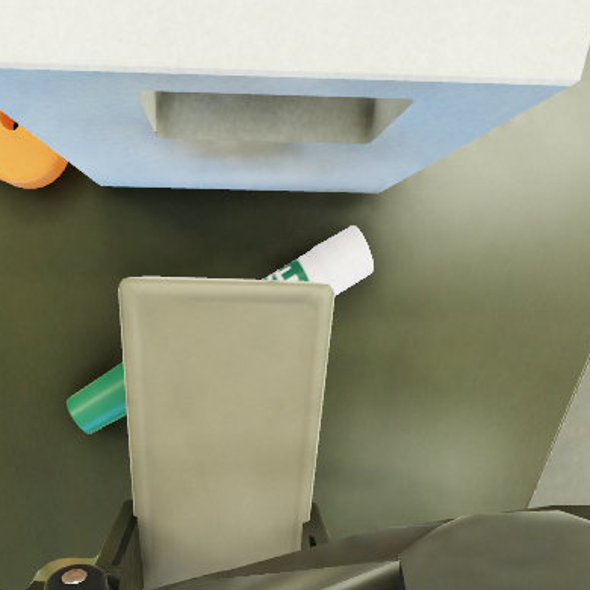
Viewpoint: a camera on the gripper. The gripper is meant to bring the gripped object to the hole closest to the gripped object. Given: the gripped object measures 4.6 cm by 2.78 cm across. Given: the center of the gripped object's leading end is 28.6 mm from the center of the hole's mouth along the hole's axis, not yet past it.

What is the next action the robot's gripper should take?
Move the gripped object 8.0 mm right and 4.9 mm toward the camera. Then slide it straight in.

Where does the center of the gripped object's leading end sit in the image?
(227, 279)

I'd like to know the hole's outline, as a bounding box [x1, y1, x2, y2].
[134, 90, 417, 144]

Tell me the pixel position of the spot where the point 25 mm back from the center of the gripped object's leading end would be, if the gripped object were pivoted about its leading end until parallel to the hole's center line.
(226, 387)

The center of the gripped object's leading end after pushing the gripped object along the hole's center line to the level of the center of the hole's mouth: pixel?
(230, 127)

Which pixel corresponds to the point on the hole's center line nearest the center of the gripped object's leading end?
(262, 280)

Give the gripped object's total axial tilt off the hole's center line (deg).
1
